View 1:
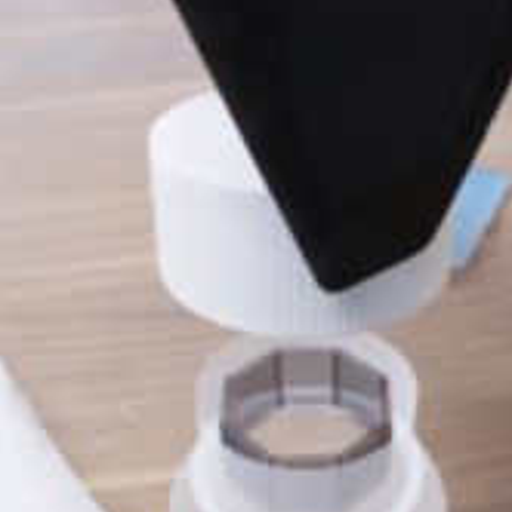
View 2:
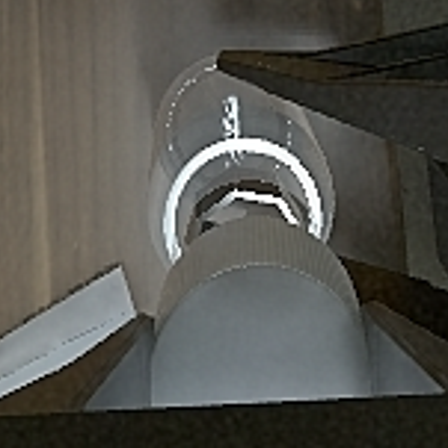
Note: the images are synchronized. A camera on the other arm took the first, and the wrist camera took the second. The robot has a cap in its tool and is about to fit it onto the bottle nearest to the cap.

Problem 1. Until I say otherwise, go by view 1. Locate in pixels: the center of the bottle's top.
[306, 399]
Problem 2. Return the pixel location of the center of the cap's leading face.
[305, 255]
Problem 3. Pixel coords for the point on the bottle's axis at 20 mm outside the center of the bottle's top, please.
[304, 289]
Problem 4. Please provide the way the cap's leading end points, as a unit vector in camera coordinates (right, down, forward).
[0.01, 0.93, 0.36]
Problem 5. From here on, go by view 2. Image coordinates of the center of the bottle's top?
[247, 254]
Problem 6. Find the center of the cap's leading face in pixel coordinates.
[257, 325]
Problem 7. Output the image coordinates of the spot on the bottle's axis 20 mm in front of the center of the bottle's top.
[255, 308]
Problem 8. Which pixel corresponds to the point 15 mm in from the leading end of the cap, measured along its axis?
[260, 379]
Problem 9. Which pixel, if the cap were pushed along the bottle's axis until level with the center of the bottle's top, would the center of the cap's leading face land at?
[248, 253]
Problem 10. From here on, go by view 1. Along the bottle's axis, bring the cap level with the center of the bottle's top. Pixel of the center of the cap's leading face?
[307, 400]
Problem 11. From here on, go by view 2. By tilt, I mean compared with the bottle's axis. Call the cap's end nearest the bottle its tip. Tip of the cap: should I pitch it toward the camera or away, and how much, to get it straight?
Toward, 1.5°
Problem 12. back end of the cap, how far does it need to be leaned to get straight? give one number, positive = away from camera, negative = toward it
+1.5°
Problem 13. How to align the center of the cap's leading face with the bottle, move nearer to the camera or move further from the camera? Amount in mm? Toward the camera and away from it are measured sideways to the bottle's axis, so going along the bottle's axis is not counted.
further, 0.1 mm
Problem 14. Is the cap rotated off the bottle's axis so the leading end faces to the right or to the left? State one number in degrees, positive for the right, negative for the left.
2.8
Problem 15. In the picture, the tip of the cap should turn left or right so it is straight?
left
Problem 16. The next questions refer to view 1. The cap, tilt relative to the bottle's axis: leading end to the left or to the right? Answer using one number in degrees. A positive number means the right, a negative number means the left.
-0.6
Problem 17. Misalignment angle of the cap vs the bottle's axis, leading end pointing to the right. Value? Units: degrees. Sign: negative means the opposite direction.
-0.6
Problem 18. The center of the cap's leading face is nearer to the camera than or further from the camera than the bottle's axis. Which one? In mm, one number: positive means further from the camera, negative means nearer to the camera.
-0.1
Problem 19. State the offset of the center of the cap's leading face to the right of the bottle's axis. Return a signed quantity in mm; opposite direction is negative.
0.1
